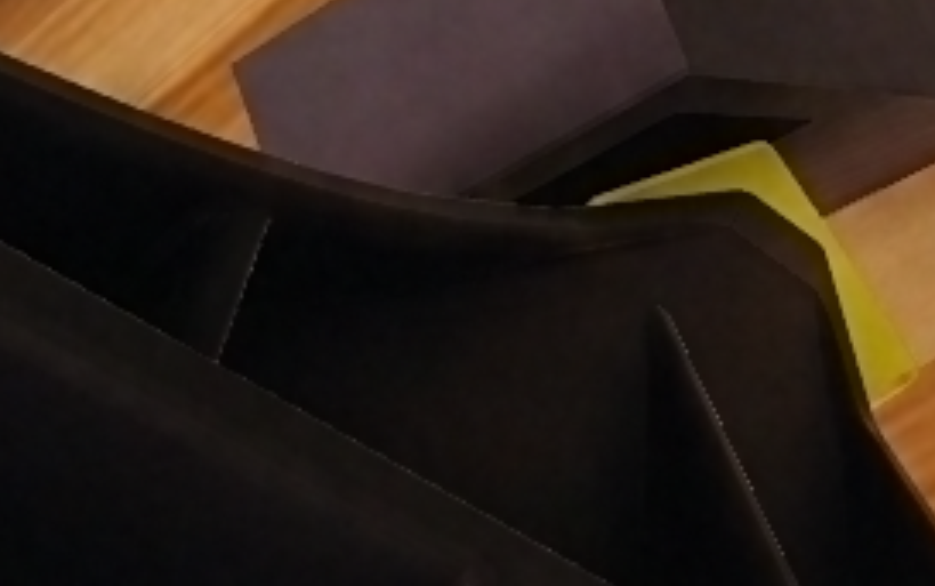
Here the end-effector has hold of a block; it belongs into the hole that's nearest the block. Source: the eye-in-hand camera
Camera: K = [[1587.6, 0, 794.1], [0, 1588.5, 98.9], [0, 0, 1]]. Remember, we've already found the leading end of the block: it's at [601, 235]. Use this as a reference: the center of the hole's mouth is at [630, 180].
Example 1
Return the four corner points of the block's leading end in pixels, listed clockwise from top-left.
[424, 341], [588, 184], [769, 134], [611, 275]
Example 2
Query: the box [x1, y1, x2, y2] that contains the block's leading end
[424, 134, 769, 341]
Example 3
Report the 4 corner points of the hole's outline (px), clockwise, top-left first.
[426, 248], [675, 112], [815, 119], [595, 234]
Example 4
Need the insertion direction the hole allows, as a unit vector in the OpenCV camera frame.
[-0.38, -0.90, 0.21]
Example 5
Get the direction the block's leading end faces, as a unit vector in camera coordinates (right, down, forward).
[-0.54, -0.81, 0.23]
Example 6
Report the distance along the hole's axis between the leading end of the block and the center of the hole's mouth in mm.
4.2 mm
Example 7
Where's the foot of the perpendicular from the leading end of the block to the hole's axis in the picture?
[645, 217]
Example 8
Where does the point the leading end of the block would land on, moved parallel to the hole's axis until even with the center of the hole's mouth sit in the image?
[586, 197]
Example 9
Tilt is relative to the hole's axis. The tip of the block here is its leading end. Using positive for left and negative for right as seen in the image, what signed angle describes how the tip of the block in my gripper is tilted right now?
10°
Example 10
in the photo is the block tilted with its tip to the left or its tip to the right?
left
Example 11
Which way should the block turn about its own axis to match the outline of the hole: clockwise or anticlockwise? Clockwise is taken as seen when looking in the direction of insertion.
clockwise
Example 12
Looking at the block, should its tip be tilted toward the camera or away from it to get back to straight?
toward
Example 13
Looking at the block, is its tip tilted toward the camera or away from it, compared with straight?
away
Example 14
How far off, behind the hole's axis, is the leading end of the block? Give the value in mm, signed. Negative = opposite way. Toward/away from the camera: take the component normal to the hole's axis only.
-0.1
